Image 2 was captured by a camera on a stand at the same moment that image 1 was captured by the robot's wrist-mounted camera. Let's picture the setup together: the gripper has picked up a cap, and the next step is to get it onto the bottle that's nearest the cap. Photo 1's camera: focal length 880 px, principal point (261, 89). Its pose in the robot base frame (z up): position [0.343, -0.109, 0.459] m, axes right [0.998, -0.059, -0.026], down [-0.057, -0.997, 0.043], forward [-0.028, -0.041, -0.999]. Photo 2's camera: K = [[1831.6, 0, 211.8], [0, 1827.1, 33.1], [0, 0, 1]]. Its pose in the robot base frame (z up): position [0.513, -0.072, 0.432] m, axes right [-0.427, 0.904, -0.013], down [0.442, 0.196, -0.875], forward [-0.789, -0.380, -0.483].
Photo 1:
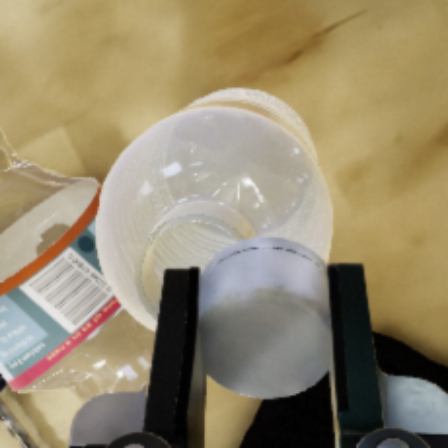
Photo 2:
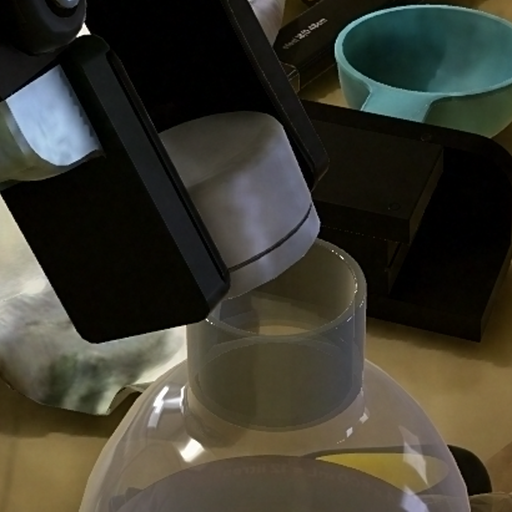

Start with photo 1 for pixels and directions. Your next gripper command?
Tilt the cap's tail end 22.3° toward the top of the picture, pivoting on its leading end. Shift the cap 15.4 mm to the left. Then push it straight on.
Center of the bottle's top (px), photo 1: (195, 274)
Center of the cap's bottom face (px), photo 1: (267, 292)
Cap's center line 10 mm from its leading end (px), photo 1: (266, 326)
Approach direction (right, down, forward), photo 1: [0.03, -0.04, 1.00]
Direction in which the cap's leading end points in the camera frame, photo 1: [0.03, -0.42, 0.91]
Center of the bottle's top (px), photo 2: (276, 283)
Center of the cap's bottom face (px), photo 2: (226, 256)
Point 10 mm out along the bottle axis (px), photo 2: (276, 224)
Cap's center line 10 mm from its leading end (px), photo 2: (199, 189)
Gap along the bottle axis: 14.6 mm
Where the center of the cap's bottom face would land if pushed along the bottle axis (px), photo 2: (227, 345)
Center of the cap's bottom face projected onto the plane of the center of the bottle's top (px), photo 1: (268, 273)
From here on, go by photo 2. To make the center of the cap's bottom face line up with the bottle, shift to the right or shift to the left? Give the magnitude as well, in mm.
Right, 6.8 mm
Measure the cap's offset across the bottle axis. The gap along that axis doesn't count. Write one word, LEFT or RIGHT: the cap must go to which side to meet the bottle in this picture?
RIGHT
